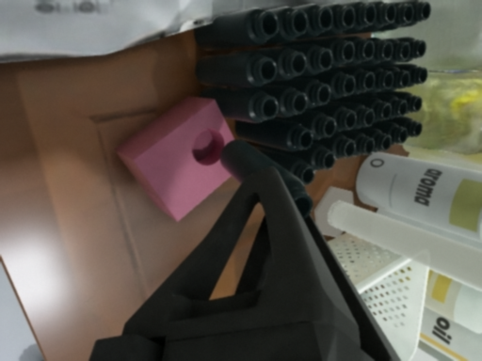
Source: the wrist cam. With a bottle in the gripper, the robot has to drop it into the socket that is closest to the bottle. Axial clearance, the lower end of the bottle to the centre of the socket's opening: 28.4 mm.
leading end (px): (235,155)
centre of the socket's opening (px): (208,147)
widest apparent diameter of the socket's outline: 38 px
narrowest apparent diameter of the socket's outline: 32 px
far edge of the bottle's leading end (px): (249,160)
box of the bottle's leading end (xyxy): [219, 138, 251, 171]
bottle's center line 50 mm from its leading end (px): (282,194)
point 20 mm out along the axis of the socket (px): (227,152)
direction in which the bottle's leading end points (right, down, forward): [-0.40, -0.38, 0.83]
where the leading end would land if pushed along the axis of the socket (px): (208,147)
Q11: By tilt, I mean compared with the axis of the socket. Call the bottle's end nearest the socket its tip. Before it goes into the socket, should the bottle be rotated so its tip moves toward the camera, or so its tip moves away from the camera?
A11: It should be rotated so its tip moves toward the camera.
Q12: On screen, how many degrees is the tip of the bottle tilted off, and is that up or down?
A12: 11.0°, up
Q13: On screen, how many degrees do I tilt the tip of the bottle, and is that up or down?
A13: 11.0°, down
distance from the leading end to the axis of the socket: 0.1 mm
